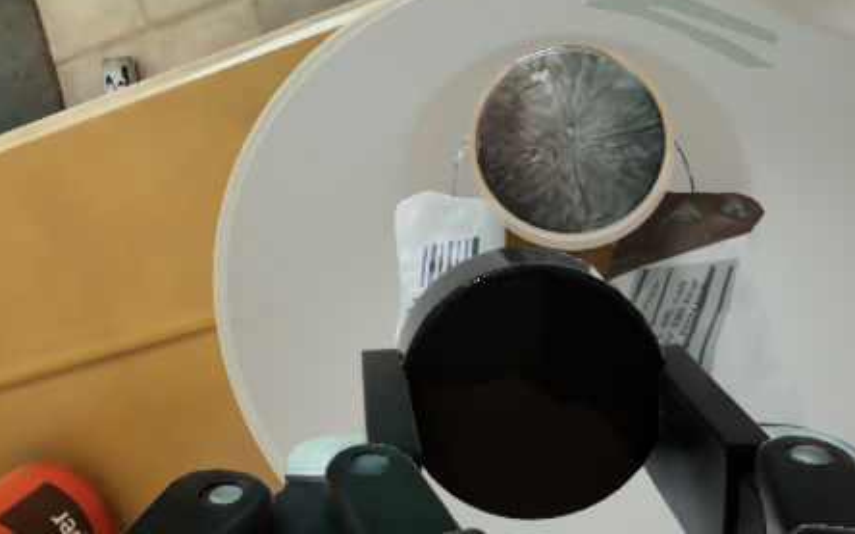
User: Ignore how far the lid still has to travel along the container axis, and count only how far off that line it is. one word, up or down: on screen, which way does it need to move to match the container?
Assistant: up
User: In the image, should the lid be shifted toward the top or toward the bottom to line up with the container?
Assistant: Toward the top
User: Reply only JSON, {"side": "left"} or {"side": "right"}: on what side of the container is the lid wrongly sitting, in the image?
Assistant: {"side": "left"}
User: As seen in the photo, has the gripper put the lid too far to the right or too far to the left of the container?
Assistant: It has put it too far to the left.
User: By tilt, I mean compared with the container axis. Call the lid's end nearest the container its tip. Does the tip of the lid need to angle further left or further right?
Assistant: Further right
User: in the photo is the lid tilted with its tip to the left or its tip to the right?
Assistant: left
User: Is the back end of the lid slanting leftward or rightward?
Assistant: It slants rightward.
